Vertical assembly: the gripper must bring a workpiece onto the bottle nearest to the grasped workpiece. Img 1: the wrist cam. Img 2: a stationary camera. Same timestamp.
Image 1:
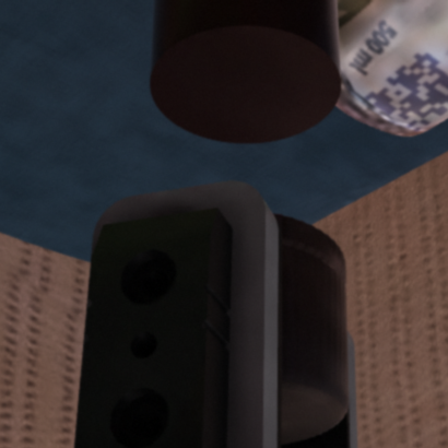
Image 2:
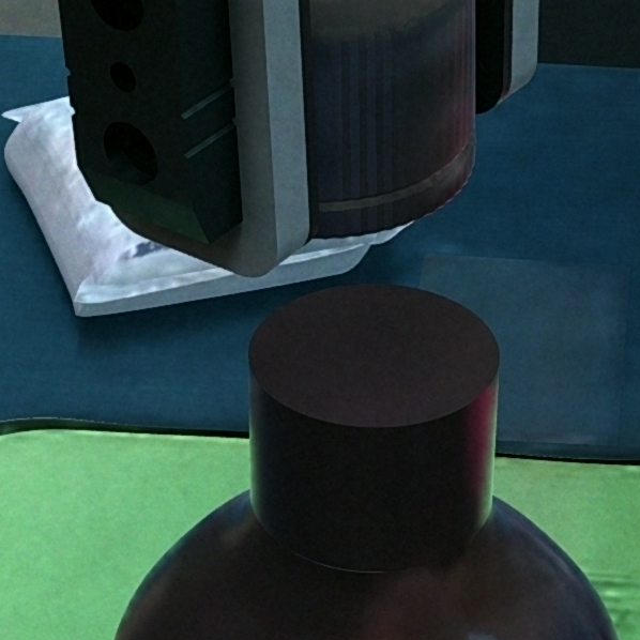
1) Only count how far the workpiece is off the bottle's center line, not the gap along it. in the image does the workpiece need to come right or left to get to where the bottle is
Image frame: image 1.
right
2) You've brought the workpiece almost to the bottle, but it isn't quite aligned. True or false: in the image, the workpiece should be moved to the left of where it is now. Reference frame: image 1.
False
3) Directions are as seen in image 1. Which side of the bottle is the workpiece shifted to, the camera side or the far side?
The far side, 6 mm.
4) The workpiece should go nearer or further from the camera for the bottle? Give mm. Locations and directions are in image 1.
Nearer, 6 mm.
